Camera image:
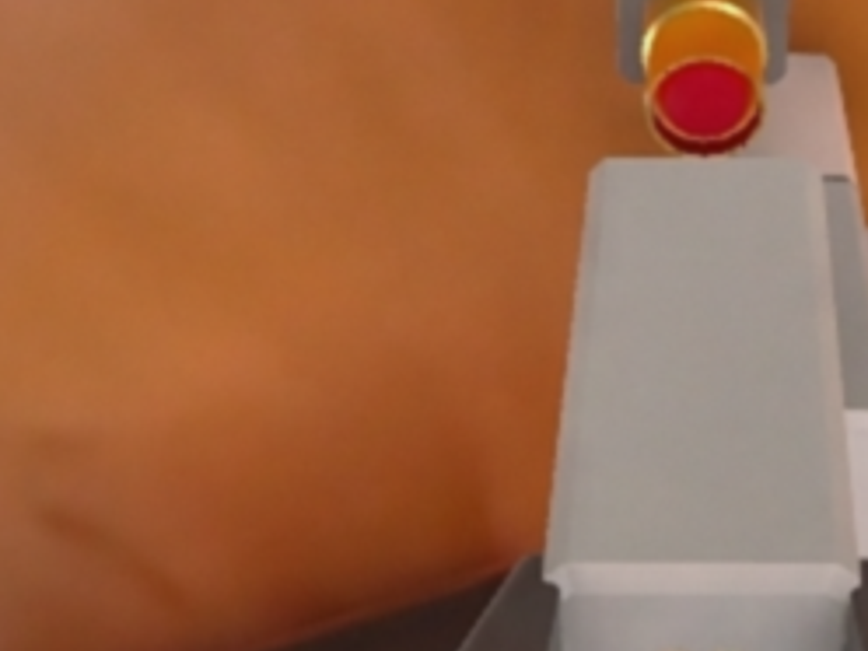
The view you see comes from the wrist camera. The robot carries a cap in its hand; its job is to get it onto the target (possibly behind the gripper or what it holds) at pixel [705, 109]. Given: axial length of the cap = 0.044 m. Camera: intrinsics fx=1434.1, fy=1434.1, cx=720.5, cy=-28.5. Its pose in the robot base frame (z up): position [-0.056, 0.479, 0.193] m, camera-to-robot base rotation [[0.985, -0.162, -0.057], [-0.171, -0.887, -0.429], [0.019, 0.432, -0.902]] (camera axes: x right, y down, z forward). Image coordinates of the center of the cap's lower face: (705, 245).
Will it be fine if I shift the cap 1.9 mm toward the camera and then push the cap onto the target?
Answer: Not yet. Tilt the cap's back end 6° toward the camera, pivoting on its leading end. Then make that move, and slide it straight on.

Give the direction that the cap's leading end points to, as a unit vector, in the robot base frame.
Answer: [0.03, 0.10, -0.99]

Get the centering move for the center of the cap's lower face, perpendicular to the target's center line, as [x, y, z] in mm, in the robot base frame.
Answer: [0.5, 1.8, 0.0]

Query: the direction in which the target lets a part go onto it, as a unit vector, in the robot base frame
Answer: [0.00, 0.00, -1.00]

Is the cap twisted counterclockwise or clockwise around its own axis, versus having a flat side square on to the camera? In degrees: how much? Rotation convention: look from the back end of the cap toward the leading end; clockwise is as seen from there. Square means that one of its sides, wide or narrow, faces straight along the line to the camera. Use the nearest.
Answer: 0°

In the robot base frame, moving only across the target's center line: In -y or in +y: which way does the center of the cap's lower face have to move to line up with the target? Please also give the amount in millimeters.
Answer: 1.8 mm +y
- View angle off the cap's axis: 42°
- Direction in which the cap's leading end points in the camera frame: [0.00, -0.52, 0.85]
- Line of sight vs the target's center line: 31°
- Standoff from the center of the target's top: 21.9 mm
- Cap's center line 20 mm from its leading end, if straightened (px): (708, 390)
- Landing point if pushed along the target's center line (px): (704, 124)
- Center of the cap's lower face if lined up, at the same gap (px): (708, 228)
